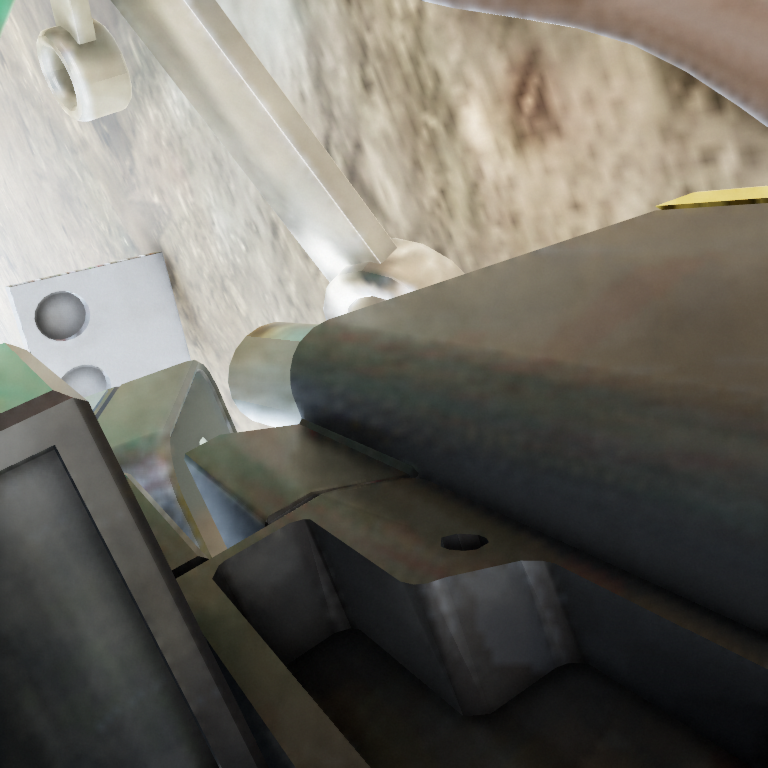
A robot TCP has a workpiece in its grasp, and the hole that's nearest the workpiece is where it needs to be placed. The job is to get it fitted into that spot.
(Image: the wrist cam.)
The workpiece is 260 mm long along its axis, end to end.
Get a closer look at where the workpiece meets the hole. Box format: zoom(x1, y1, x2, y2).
zoom(0, 100, 420, 520)
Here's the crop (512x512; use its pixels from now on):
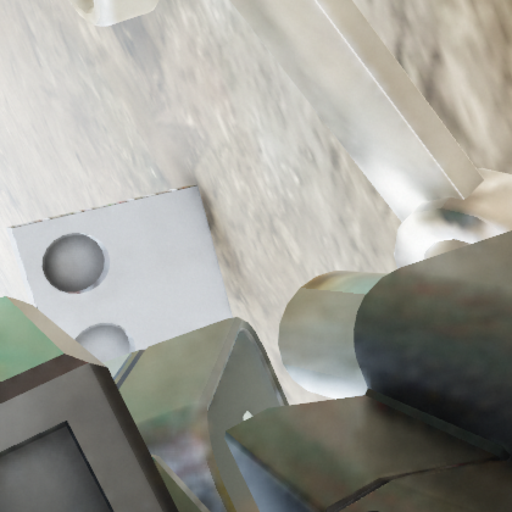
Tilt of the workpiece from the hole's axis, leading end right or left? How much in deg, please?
5° left
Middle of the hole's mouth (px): (76, 263)
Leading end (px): (336, 332)
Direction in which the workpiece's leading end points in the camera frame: [-0.60, -0.09, 0.80]
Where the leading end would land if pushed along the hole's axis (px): (68, 271)
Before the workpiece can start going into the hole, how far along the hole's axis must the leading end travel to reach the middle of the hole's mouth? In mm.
Hard to tell when looking along the axis: about 237 to 284 mm. A look from the side would help.
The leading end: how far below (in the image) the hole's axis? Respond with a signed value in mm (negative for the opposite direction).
3.3
